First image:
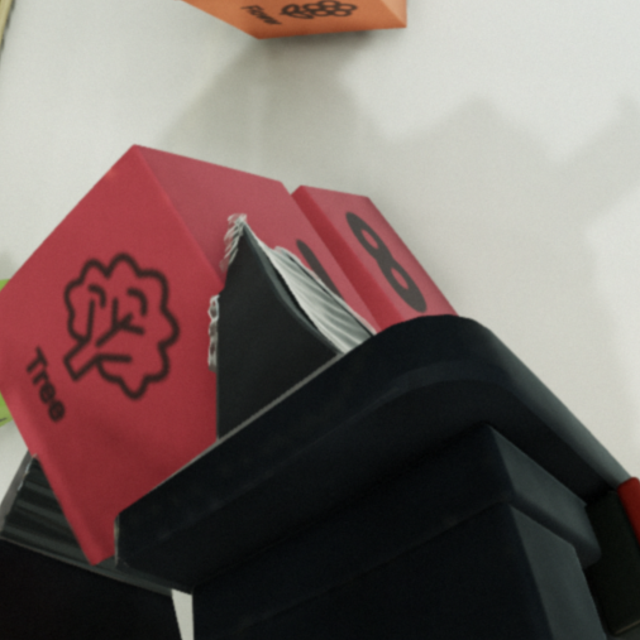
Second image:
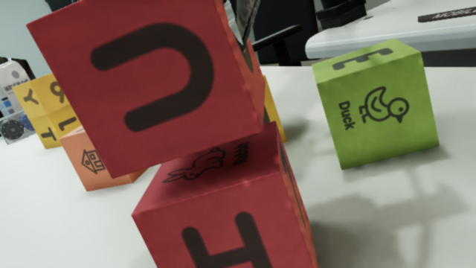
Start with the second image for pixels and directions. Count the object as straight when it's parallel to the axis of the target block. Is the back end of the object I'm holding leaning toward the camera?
Yes.
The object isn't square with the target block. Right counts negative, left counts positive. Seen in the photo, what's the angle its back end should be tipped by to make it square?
-2°
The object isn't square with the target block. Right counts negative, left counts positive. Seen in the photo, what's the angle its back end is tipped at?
2°
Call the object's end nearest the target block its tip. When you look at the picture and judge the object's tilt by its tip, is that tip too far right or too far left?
The tip is too far right.
